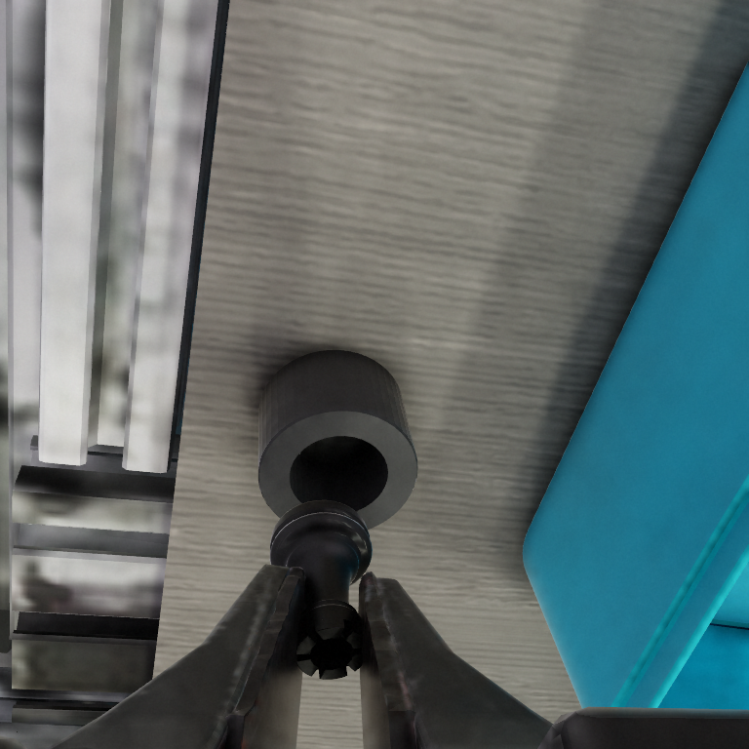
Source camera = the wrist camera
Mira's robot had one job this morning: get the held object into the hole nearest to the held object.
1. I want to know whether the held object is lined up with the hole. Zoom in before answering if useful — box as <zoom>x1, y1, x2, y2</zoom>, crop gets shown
<zoom>110, 330, 510, 730</zoom>
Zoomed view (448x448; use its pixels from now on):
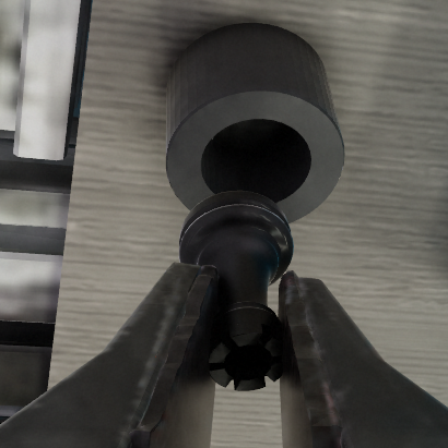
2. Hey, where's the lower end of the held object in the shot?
[234, 231]
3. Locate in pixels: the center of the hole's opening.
[256, 164]
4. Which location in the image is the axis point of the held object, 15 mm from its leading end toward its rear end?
[241, 298]
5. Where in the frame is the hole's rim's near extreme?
[252, 119]
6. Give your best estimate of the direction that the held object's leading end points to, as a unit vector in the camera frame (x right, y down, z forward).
[-0.12, -0.49, 0.86]
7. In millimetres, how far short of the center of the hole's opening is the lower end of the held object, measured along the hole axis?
16.6 mm
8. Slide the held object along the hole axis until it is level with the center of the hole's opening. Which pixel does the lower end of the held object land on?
[229, 167]
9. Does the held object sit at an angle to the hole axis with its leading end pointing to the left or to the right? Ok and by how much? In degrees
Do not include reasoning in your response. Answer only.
1 deg left
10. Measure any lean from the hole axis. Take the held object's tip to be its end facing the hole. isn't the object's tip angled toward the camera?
no
